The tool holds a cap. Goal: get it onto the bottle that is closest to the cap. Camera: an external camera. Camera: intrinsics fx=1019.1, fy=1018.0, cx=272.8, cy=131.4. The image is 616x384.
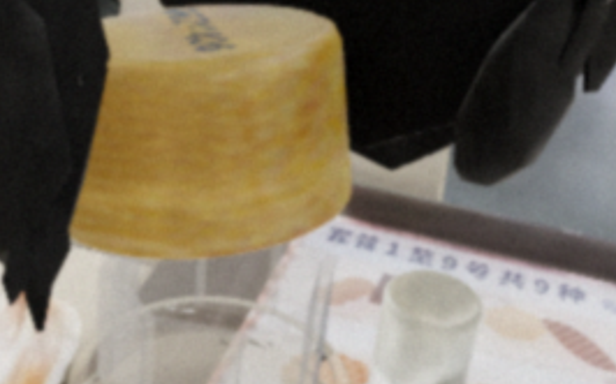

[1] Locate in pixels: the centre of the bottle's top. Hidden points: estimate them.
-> x=220, y=264
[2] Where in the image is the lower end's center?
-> x=204, y=199
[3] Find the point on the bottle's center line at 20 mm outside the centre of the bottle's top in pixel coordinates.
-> x=236, y=82
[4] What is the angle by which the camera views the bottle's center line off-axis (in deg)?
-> 55°
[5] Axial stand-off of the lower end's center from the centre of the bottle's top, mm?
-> 6 mm
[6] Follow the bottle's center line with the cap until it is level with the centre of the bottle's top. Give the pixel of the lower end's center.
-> x=200, y=249
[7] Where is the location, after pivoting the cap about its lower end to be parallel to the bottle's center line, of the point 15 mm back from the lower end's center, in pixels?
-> x=214, y=61
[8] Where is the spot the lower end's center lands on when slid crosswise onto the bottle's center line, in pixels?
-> x=225, y=213
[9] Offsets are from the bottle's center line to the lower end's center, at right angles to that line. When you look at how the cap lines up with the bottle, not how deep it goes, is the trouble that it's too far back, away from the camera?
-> Yes
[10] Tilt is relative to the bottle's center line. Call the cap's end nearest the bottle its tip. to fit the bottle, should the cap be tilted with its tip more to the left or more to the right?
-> left
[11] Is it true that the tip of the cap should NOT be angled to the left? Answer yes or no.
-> no
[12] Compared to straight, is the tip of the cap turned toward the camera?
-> Yes
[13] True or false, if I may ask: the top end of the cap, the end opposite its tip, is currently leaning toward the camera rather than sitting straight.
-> False
